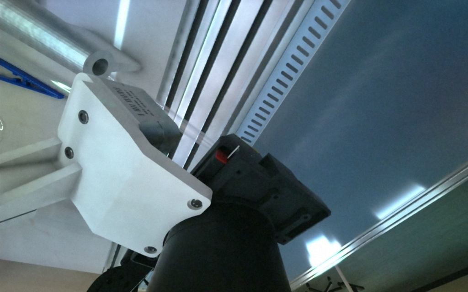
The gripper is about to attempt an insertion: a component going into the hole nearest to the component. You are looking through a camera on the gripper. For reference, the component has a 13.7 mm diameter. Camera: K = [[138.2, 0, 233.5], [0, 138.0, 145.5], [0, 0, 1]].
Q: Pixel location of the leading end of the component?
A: (125, 85)

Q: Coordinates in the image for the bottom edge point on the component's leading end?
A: (120, 91)

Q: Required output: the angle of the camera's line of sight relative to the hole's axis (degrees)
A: 60

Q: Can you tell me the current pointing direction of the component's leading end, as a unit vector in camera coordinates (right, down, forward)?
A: [-0.76, -0.56, -0.31]

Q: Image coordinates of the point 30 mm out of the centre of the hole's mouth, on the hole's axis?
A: (136, 90)

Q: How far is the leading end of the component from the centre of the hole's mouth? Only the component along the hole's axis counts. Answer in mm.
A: 20.4 mm

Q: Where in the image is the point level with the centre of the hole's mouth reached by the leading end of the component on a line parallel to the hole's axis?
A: (100, 70)

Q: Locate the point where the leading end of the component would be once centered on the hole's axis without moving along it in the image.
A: (125, 83)

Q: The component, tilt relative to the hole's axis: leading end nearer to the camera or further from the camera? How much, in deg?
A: 0°

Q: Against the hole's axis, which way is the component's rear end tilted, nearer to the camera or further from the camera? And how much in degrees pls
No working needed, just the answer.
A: 0°

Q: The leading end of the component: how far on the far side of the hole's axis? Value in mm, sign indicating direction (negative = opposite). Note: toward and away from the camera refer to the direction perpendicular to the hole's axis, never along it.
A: +2.1
